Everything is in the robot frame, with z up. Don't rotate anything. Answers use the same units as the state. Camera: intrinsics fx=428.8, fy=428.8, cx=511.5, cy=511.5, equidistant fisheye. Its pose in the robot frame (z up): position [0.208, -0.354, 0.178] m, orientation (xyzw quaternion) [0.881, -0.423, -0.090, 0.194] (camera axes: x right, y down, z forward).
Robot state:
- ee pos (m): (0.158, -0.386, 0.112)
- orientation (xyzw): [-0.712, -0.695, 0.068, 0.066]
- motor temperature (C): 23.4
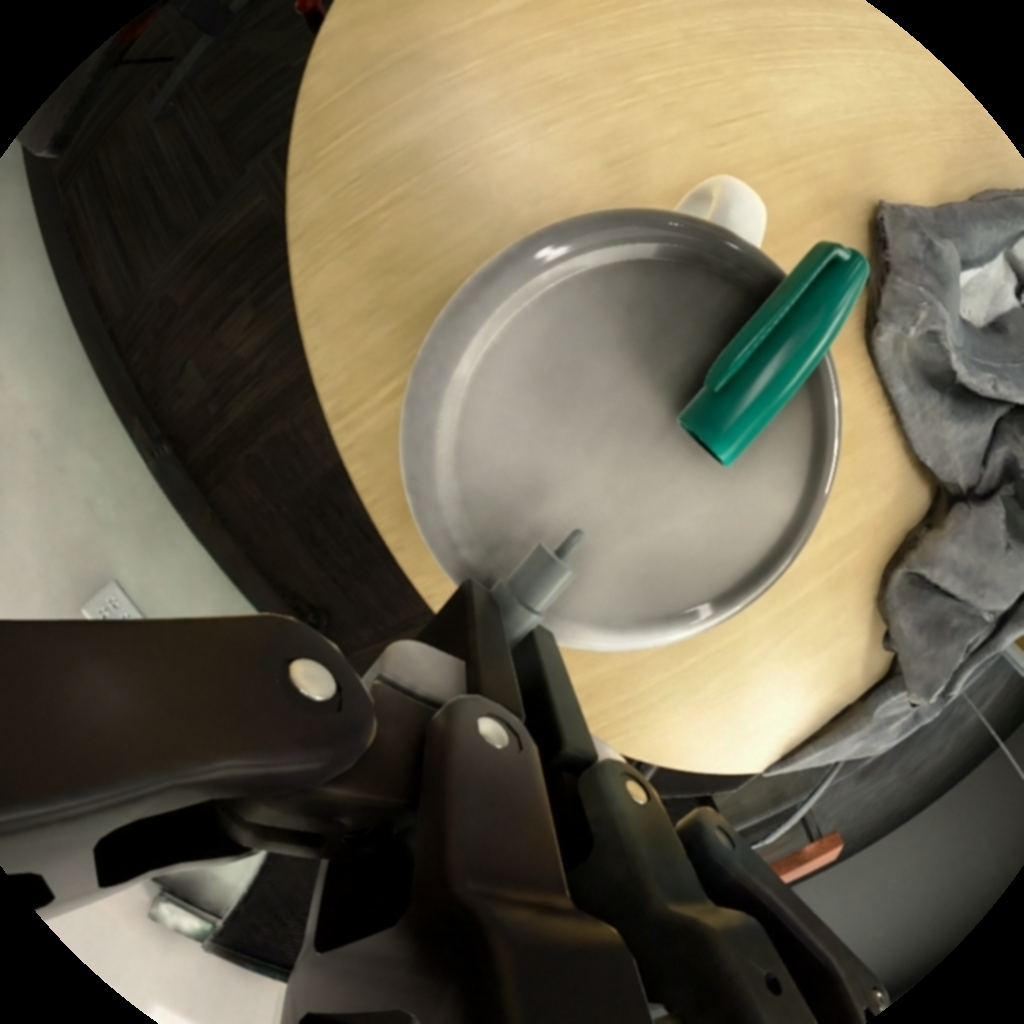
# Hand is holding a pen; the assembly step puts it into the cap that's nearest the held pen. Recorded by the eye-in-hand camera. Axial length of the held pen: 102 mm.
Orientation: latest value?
[-0.712, -0.695, 0.068, 0.066]
